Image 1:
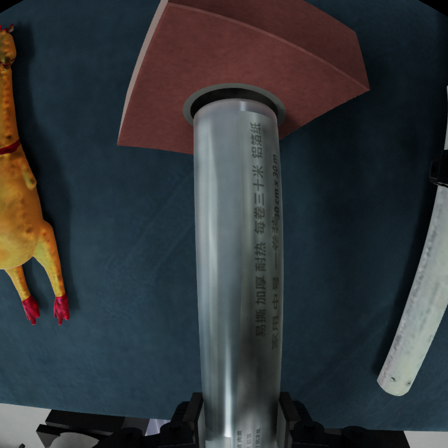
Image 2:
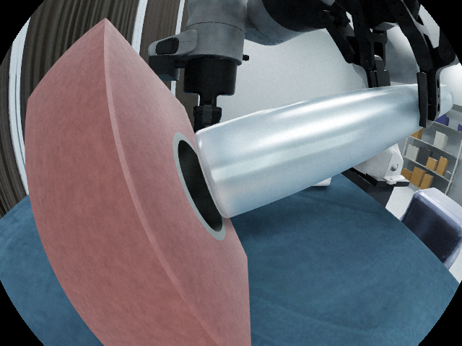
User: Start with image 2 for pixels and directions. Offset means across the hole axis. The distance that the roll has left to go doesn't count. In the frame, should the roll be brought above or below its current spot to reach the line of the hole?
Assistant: Below
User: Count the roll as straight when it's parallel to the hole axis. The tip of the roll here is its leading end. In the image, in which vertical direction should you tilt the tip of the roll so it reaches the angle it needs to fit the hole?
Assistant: Down
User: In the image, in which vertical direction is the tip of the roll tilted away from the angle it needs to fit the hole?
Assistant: Up
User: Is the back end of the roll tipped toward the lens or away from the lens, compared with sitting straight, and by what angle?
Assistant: Away from the lens, 6°
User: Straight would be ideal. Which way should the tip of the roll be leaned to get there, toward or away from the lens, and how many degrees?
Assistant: Away from the lens, 6°
